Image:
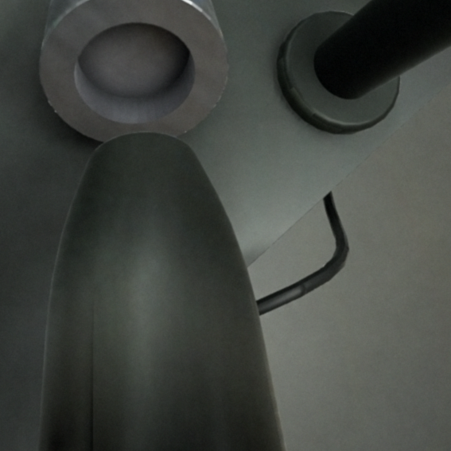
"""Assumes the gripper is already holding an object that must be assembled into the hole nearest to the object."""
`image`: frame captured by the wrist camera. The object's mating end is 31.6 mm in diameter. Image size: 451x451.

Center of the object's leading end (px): (142, 162)
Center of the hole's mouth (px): (135, 77)
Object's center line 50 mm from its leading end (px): (158, 399)
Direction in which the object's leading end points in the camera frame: [-0.08, -0.78, 0.62]
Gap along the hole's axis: 35 mm
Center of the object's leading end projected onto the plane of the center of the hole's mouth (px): (135, 76)
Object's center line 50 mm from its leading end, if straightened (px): (158, 382)
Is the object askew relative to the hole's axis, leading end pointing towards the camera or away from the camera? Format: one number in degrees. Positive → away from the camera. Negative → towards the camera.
-9
